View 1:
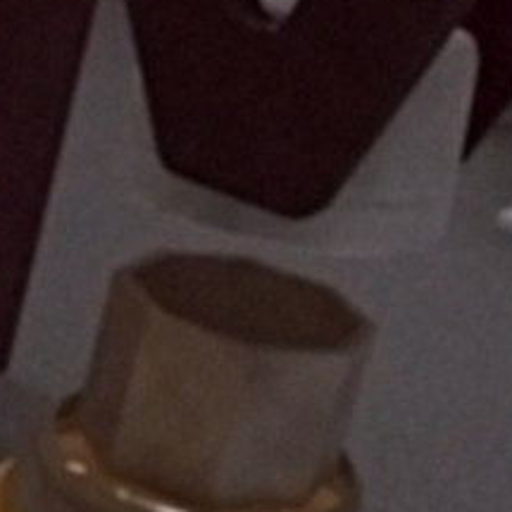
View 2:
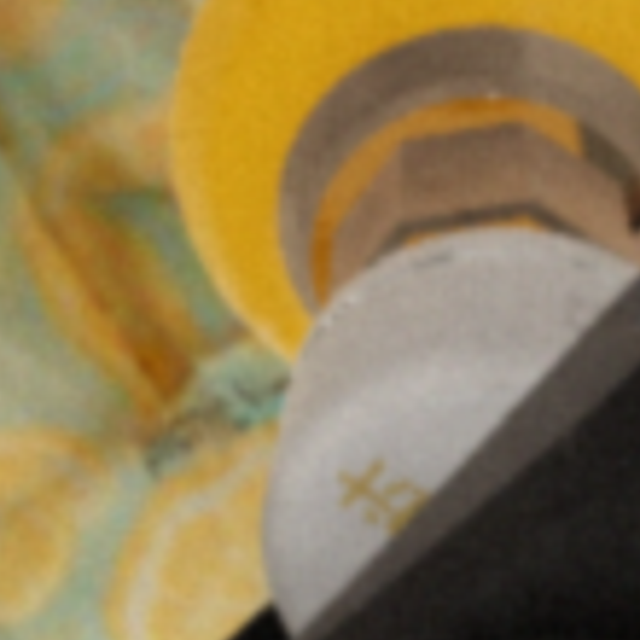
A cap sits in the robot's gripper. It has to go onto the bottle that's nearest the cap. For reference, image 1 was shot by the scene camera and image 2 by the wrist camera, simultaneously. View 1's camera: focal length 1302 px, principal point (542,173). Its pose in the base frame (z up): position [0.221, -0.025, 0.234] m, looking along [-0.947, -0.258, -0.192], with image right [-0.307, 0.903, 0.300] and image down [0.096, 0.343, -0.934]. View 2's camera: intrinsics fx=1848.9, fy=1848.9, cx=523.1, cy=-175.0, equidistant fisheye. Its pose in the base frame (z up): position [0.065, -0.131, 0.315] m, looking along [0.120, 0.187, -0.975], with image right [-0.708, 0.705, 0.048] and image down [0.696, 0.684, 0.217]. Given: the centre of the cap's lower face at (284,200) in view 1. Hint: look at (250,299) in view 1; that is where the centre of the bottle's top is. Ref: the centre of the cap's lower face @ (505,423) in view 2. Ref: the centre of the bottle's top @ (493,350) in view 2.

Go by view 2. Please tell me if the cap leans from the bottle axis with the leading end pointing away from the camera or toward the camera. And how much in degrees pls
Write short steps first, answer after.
If it were straight, the cap would be seen about 31° from end-on
It's seen about 29° from end-on
Its rear end leans 31 - 29 = 2° toward the camera, so its leading end points away from the camera
Answer: Away, 2°
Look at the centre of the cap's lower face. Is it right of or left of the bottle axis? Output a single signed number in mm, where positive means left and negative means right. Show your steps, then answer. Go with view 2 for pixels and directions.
Leading end at (505,423), bottle at (493,350)
Gap along the axis ≈ 10.5 mm
Pushed straight on, it lands at (500,353)
Its miss has a component of 6.4 px right
Scale that way ≈ 13.13 px/mm
Offset = 6.4 / 13.13 = 0.5 mm
Answer: -0.5
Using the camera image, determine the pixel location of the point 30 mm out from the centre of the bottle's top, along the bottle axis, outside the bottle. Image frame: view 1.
(333,2)
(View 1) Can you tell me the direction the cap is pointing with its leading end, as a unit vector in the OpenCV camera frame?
[-0.23, 0.95, 0.20]
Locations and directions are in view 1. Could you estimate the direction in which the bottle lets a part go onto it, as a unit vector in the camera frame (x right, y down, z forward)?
[-0.30, 0.93, 0.19]
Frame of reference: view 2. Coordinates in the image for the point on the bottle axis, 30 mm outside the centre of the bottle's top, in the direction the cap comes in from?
(510,578)
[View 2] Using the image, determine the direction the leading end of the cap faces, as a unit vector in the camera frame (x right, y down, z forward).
[0.02, -0.18, 0.98]
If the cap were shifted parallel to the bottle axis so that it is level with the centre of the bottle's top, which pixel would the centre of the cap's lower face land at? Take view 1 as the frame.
(256,301)
